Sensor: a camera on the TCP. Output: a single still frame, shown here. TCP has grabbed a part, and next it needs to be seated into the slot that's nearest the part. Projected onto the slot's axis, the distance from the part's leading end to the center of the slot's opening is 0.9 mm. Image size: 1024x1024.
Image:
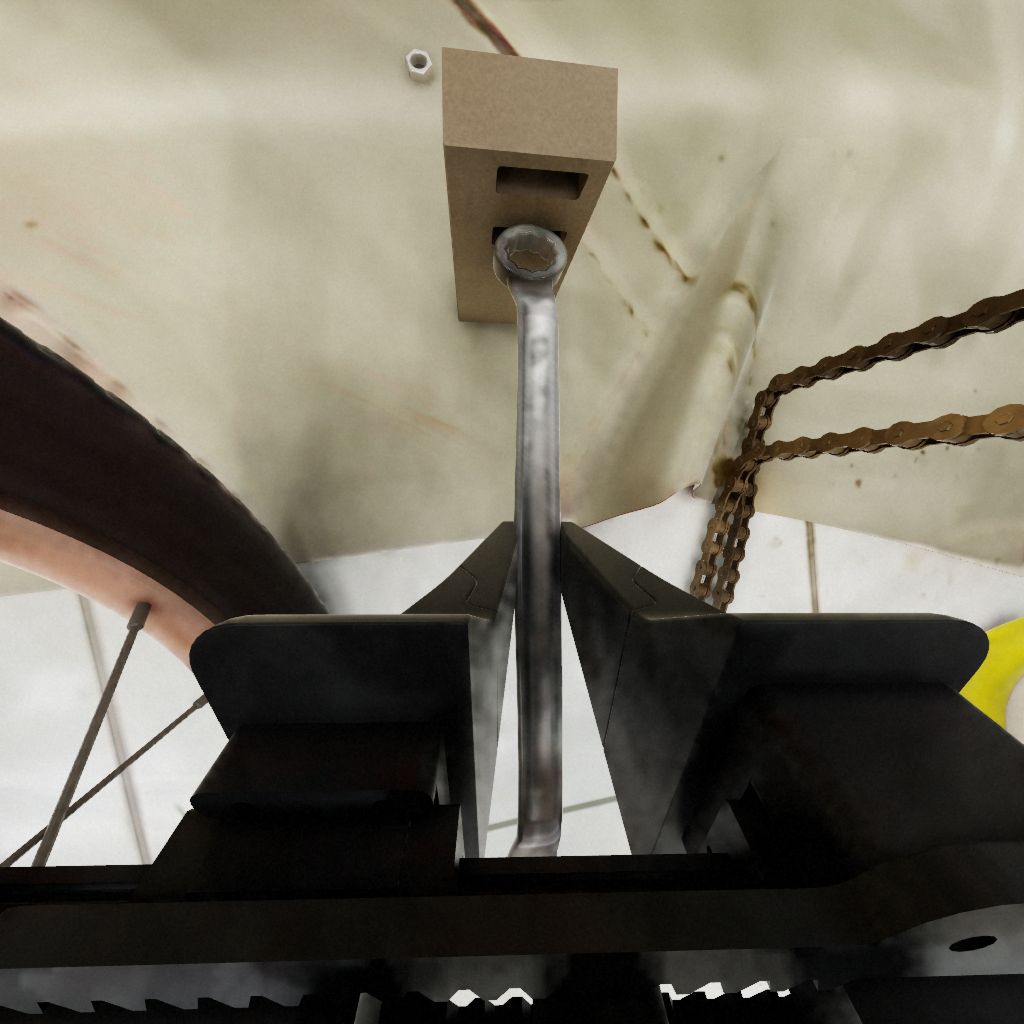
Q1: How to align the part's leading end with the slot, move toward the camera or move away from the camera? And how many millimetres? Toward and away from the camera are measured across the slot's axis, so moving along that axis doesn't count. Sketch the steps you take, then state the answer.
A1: Leading end at (529, 232), slot at (528, 238)
Gap along the axis ≈ 0.9 mm
Pushed straight in, it lands at (529, 229)
Its miss has a component of 8.6 px toward the camera
Scale that way ≈ 2.01 px/mm
Offset = 8.6 / 2.01 = 4.3 mm
=> Away, 4.3 mm
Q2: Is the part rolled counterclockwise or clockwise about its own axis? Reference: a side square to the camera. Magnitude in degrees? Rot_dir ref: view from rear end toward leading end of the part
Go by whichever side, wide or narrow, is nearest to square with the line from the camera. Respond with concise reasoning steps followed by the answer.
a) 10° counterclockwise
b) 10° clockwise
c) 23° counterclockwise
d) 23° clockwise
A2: Across its leading end, its midline runs from (510, 230) to (547, 234)
Square to the camera, that would run from (510, 233) to (548, 232)
So it's rolled about 10° clockwise
=> b
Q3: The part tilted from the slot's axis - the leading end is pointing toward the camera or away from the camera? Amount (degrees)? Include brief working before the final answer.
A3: If it were straight, the part would be seen about 57° from end-on
It's seen about 48° from end-on
Its rear end leans 57 - 48 = 9° toward the camera, so its leading end points away from the camera
=> Away, 9°
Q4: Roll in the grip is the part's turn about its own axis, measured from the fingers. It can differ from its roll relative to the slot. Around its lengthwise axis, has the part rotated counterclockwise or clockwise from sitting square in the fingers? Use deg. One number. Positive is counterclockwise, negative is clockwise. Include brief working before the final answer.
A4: Across its leading end, its midline runs from (510, 230) to (547, 234)
Square in the fingers, that would run from (510, 232) to (547, 233)
So it's rolled about 6° clockwise
=> -6
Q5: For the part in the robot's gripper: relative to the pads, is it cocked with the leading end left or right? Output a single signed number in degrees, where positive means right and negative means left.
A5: 0
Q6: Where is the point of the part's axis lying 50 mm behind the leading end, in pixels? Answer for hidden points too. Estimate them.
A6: (529, 376)
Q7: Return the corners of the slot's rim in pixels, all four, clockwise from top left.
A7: (492, 226), (567, 231), (561, 249), (491, 244)
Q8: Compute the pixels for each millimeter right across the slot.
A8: 2.9
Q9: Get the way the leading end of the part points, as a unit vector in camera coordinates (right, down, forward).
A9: [0.00, -1.00, 0.08]
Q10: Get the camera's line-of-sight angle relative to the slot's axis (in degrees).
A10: 57°
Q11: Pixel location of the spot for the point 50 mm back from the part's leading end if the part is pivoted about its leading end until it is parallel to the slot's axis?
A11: (528, 384)
